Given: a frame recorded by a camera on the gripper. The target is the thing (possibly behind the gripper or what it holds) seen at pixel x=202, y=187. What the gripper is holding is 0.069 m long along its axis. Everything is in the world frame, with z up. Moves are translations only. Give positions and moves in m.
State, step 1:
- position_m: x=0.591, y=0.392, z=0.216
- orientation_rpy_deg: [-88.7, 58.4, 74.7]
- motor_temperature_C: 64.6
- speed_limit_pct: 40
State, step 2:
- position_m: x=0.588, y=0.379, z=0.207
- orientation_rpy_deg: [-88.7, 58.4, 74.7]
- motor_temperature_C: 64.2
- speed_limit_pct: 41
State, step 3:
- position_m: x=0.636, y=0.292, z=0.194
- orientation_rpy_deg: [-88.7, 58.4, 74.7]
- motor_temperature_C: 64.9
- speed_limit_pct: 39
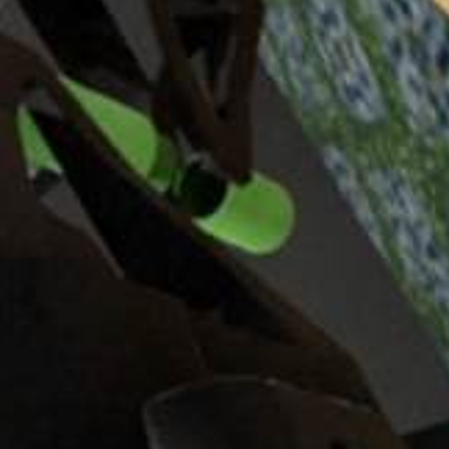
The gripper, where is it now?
x=0.636, y=0.292, z=0.194

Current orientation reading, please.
[-88.7, 58.4, 74.7]
